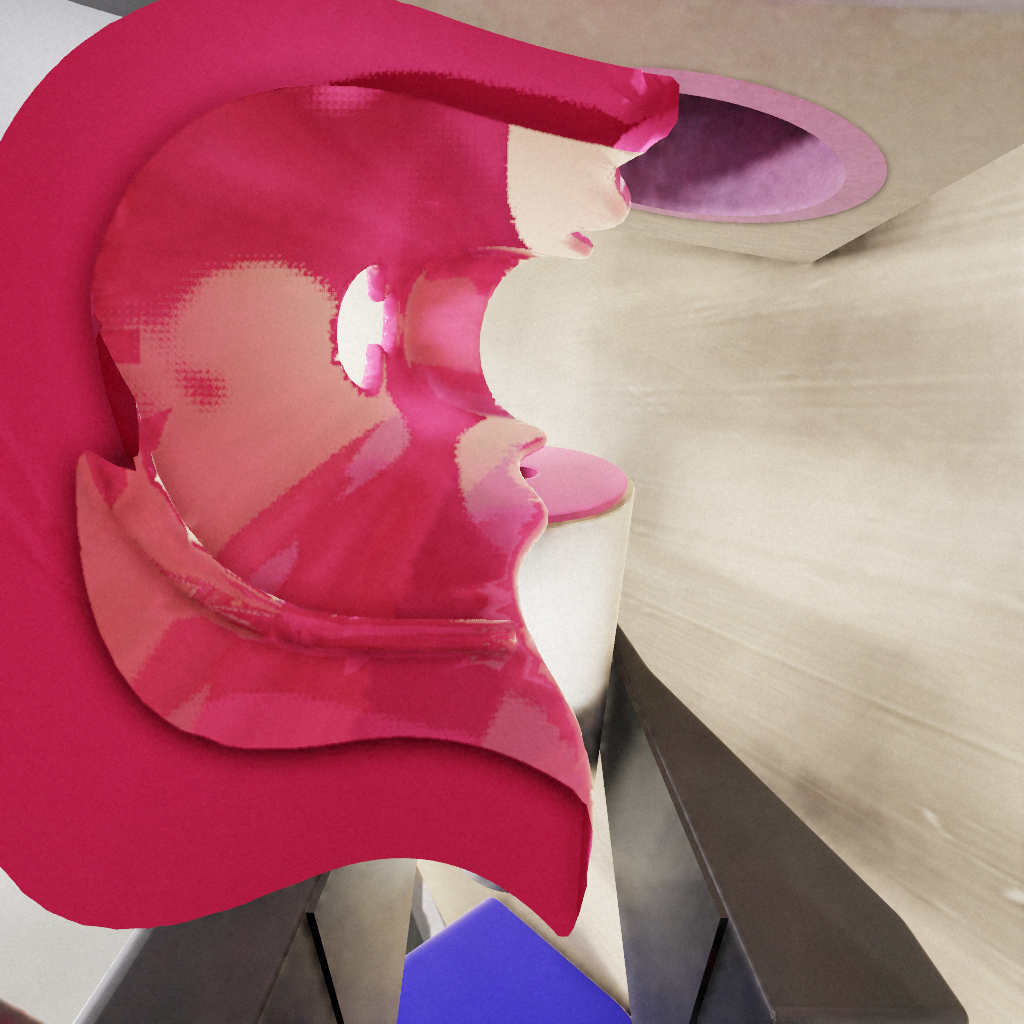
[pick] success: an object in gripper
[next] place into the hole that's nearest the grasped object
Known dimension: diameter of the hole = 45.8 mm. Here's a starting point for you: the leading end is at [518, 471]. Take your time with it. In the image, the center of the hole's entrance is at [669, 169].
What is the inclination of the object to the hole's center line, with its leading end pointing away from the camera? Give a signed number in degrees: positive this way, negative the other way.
1
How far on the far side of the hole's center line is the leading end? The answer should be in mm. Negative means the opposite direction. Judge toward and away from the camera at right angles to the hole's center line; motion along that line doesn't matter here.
-7.1
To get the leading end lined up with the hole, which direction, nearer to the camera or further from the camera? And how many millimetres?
further, 7.1 mm
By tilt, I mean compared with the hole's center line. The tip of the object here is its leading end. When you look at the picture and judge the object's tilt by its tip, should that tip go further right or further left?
The tip should go further right.
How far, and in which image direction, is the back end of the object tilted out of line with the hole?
11° to the right
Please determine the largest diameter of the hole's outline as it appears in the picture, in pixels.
328 px
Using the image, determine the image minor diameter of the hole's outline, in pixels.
117 px
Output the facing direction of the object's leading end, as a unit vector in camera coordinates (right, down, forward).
[0.01, -0.91, -0.41]
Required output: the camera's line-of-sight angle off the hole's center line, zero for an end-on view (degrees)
75°
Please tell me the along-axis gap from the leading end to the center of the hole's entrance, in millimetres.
49.9 mm
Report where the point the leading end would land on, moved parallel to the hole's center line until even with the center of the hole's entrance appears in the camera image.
[594, 136]
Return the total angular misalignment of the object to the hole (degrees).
11°
